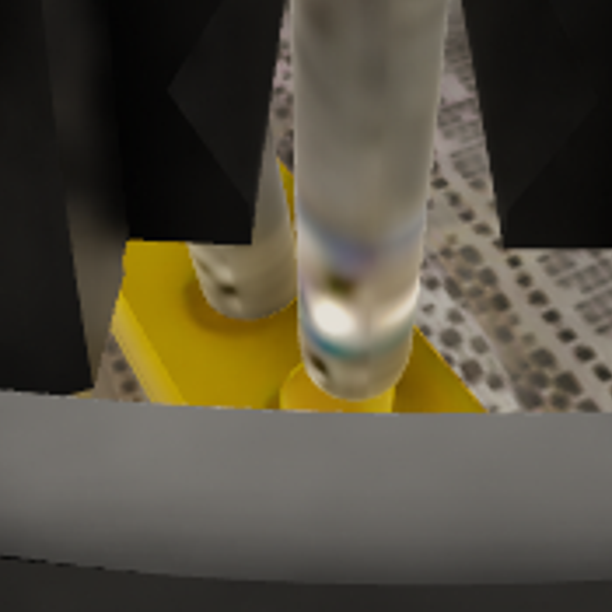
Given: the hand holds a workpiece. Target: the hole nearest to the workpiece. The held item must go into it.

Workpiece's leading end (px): [354, 369]
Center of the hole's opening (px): [337, 397]
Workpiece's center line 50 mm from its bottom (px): [365, 120]
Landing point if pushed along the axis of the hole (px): [355, 382]

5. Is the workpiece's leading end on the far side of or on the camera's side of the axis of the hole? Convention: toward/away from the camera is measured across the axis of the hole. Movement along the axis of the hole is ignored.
Far side
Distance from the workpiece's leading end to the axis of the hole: 3.7 mm
